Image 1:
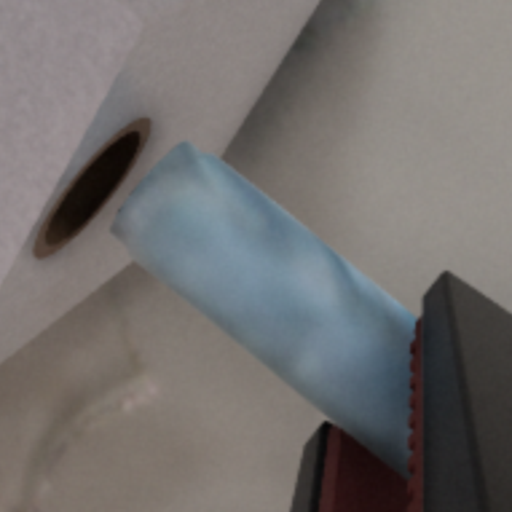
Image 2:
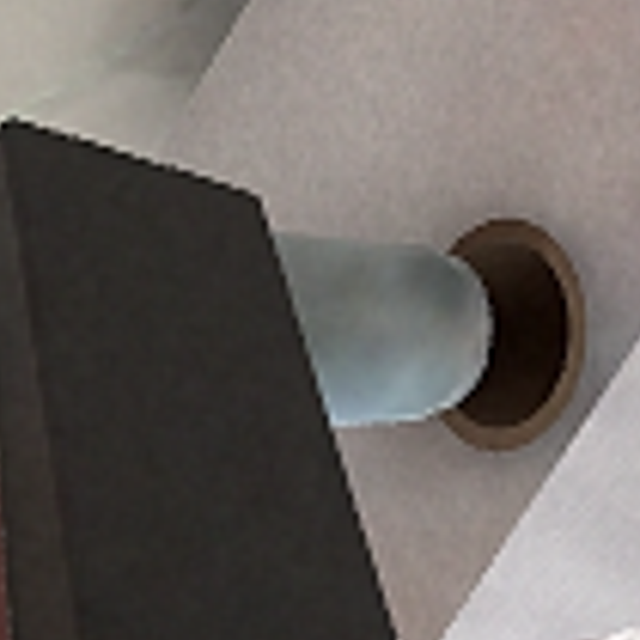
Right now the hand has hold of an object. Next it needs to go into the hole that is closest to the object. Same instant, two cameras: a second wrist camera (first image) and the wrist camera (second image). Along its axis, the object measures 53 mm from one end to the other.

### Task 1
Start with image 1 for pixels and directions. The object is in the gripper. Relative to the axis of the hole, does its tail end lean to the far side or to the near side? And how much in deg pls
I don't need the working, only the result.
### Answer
far side, 0.5°
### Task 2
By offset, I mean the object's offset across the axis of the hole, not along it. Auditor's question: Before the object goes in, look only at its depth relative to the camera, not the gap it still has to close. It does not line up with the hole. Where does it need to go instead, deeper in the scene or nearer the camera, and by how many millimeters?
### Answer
Nearer the camera, 1 mm
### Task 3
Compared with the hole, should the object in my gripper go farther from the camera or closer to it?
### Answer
It should go closer to the camera.
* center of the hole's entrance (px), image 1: (93, 188)
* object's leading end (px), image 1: (145, 184)
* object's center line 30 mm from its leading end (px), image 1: (346, 346)
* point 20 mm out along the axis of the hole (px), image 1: (229, 296)
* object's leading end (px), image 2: (436, 330)
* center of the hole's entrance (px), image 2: (499, 332)
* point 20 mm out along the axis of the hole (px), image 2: (352, 332)
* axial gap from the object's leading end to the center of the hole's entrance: 4 mm
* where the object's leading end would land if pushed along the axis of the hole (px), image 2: (464, 330)
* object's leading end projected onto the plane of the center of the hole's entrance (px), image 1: (118, 162)
